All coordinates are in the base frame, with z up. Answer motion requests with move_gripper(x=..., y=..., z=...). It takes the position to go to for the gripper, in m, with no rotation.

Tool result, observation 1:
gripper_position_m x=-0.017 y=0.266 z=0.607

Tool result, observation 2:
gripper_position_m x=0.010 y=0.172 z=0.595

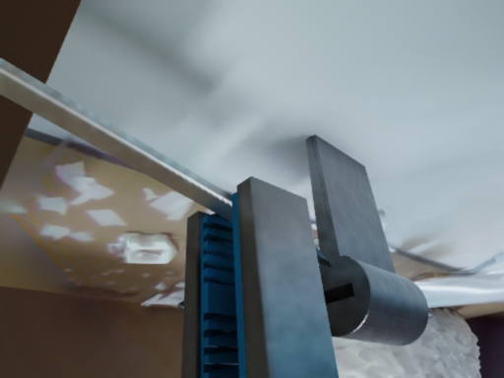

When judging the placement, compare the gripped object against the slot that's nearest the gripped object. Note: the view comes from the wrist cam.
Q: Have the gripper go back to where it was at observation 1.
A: move_gripper(x=-0.017, y=0.266, z=0.607)
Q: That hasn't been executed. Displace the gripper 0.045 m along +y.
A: move_gripper(x=0.010, y=0.217, z=0.595)
